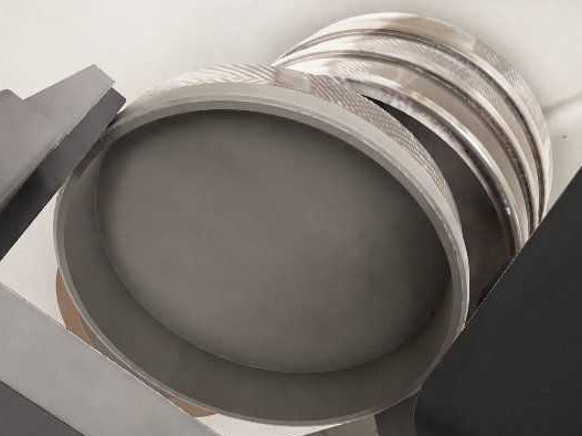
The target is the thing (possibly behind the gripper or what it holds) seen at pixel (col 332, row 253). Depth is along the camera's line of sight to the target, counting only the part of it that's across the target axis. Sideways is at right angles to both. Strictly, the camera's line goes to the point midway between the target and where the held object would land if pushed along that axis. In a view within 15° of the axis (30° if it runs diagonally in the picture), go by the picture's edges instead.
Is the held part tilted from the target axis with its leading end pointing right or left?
Left
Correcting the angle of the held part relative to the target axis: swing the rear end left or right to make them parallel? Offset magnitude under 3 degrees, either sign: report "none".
Left
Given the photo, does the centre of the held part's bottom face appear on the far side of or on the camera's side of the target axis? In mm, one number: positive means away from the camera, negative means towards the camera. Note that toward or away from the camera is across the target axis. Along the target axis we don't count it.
-1.5
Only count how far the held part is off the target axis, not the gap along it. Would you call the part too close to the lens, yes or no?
Yes
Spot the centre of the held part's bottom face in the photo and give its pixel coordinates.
[268, 242]
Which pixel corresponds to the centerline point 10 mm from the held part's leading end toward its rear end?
[255, 278]
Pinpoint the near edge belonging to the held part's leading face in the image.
[373, 98]
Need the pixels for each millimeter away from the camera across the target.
4.2
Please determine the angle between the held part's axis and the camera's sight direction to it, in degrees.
39 degrees
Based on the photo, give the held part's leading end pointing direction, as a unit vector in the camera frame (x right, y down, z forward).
[0.21, -0.62, 0.76]
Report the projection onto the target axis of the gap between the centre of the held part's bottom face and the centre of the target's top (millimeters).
10.6 mm
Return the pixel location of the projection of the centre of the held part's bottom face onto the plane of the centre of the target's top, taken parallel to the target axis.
[292, 214]
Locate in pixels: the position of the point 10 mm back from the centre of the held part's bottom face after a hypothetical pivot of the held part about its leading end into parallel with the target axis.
[243, 271]
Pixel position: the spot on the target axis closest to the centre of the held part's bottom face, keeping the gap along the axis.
[310, 283]
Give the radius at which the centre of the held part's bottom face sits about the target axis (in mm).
10.3 mm
